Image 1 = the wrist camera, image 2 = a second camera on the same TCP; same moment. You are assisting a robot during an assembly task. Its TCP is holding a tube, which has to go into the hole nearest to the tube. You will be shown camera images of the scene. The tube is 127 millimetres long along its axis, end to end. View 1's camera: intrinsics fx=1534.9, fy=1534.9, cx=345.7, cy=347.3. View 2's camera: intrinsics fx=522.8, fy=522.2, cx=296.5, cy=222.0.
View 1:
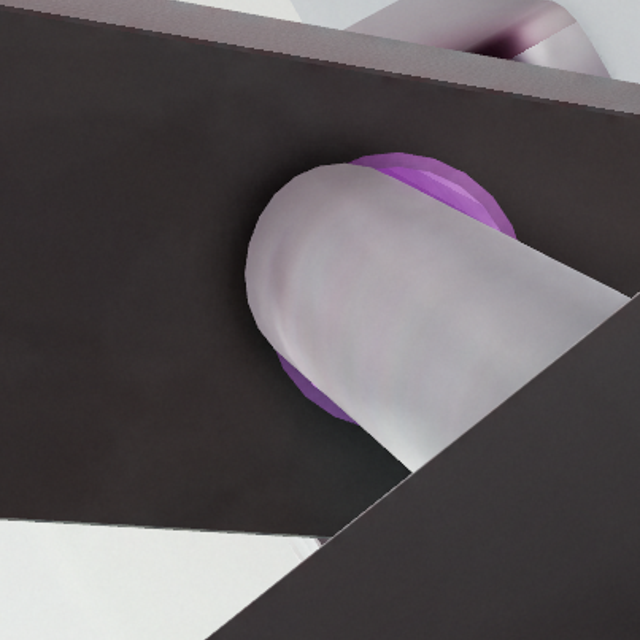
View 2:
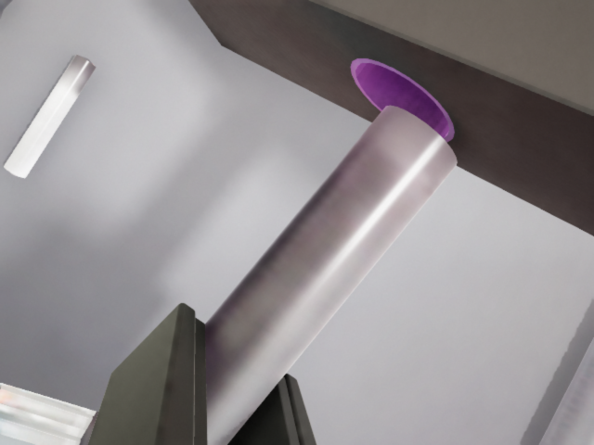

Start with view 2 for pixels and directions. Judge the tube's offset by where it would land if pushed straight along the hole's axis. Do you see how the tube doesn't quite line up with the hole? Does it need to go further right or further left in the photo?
It needs to go further left.

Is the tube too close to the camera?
Yes.

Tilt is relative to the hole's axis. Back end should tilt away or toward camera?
toward

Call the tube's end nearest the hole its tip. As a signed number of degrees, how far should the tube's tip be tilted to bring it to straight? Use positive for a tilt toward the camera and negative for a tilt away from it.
-1.7°

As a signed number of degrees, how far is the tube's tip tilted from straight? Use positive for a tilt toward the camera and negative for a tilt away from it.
+1.7°

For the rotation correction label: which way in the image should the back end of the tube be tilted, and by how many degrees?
Right, 3.6°

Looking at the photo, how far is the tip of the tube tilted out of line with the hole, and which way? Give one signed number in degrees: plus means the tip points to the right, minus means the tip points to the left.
3.6°
